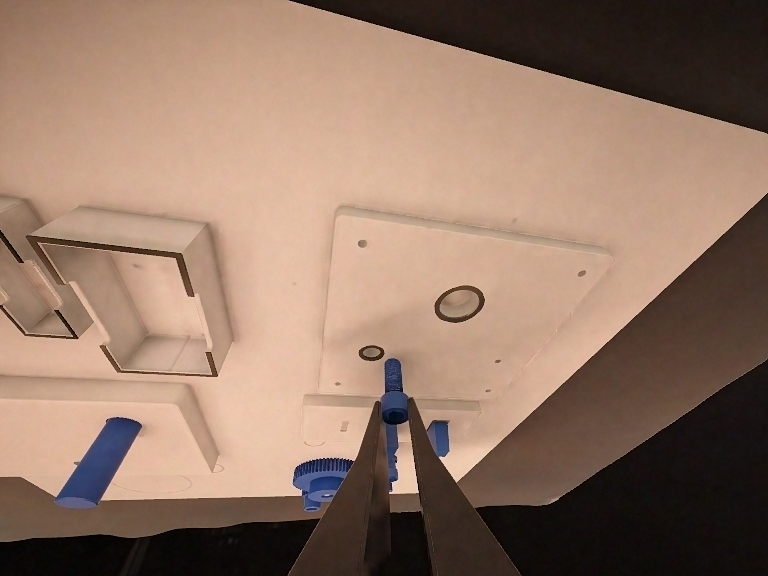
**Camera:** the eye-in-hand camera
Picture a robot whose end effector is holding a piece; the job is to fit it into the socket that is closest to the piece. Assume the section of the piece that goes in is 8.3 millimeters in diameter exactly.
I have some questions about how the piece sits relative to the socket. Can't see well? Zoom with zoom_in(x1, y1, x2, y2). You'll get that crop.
zoom_in(310, 300, 430, 420)
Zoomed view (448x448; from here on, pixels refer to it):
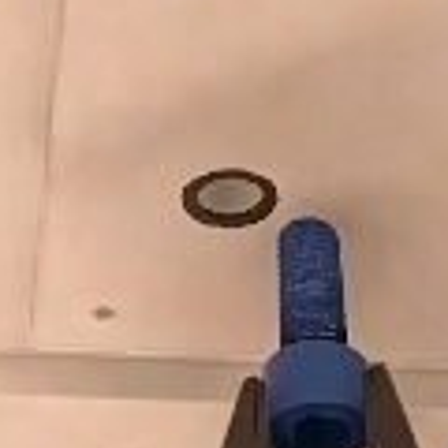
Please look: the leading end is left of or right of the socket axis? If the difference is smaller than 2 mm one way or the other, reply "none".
Right
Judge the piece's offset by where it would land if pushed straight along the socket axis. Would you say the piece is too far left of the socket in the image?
No
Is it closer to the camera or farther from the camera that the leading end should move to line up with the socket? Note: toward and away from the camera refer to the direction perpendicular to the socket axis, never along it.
Closer
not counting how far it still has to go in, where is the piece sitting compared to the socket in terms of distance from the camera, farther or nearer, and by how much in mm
farther, 6 mm
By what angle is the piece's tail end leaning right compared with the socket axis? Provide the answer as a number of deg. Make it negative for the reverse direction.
-2.3
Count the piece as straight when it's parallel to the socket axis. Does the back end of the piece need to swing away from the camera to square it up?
Yes
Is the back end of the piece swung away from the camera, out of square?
No
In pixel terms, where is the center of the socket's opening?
[230, 199]
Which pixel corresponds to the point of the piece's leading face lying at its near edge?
[307, 217]
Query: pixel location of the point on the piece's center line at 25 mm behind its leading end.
[318, 408]
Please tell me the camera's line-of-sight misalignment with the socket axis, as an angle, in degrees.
53.1°
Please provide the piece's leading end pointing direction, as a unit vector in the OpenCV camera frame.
[-0.02, -0.56, 0.83]
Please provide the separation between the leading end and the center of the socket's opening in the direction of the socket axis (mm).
3 mm
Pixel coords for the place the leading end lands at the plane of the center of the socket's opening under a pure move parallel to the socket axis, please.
[306, 220]
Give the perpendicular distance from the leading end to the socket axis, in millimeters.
12 mm
